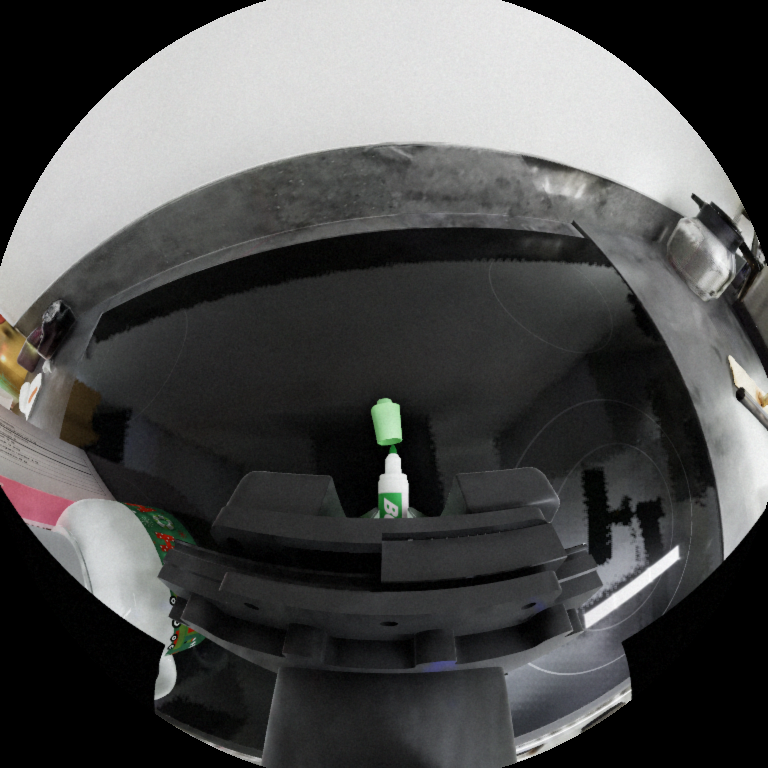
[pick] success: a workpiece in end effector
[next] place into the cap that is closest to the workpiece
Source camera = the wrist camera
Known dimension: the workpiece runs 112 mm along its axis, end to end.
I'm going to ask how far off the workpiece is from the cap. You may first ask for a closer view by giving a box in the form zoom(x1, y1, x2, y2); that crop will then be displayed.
zoom(330, 400, 430, 500)
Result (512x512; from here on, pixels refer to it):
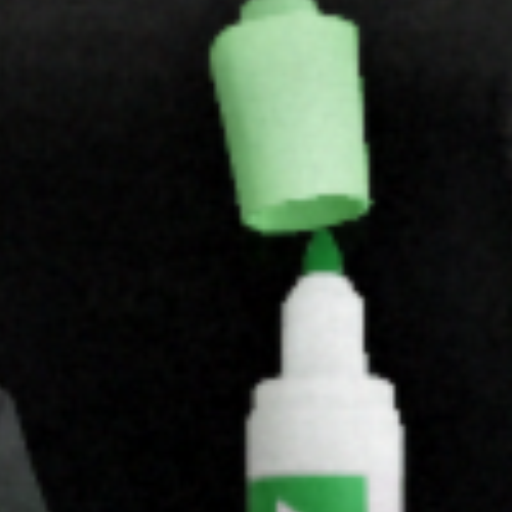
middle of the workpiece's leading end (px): (322, 231)
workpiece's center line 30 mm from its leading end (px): (324, 479)
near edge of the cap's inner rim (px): (303, 197)
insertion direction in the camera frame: [-0.13, -0.88, 0.46]
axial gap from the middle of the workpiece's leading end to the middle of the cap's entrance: 2.9 mm
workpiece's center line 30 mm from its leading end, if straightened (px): (358, 477)
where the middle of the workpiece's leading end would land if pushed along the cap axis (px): (319, 208)
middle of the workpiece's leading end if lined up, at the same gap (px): (309, 236)
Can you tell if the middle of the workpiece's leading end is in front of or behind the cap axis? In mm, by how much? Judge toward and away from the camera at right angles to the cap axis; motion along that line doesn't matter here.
Unclear from this view: somewhere between 4.0 mm in front and 6.0 mm behind. I'd look again from closer, or from another side.
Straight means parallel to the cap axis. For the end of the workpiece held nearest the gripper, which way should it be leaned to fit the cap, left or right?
right
